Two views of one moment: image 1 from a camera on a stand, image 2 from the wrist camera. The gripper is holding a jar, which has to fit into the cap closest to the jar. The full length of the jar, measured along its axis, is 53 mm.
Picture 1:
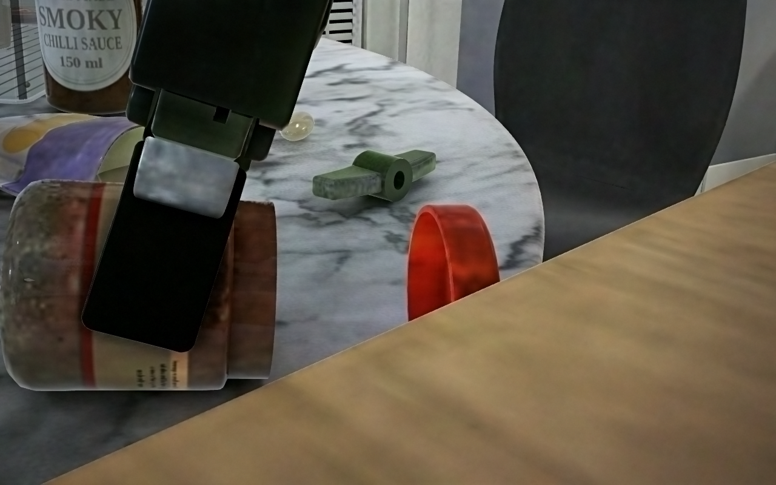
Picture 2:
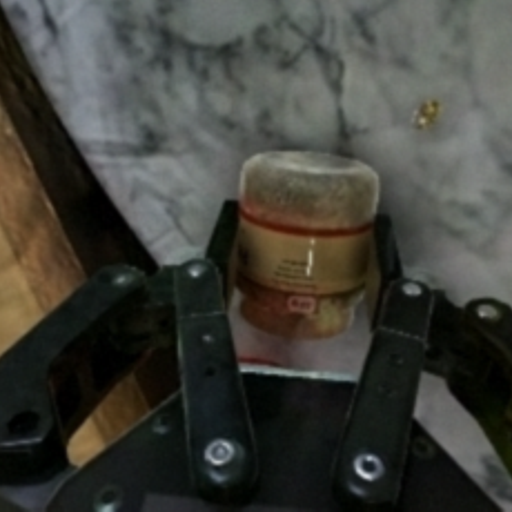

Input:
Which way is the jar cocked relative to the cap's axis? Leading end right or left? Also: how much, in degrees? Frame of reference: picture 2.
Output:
Right, 1 degree

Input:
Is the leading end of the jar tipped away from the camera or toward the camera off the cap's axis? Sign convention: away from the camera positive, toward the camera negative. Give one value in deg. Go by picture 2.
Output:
+3

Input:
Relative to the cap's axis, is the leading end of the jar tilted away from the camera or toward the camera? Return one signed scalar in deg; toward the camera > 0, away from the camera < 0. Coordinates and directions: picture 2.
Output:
-3

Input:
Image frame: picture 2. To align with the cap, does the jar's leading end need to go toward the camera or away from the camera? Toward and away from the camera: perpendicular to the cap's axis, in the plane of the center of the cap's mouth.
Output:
Away

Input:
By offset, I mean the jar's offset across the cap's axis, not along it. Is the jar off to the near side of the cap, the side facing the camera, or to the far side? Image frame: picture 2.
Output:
near
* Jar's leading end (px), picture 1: (269, 289)
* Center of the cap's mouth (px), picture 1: (427, 304)
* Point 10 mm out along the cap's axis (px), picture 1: (382, 306)
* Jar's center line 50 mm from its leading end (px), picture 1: (32, 284)
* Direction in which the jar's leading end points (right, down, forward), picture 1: [0.98, 0.03, 0.20]
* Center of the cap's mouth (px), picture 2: (248, 386)
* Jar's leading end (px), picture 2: (296, 310)
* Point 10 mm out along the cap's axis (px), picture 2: (250, 361)
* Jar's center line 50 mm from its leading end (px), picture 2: (311, 171)
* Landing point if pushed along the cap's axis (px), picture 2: (286, 395)
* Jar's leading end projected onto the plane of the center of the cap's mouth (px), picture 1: (413, 285)

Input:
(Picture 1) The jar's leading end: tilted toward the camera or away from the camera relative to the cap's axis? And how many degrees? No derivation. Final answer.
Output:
Away, 1 degree
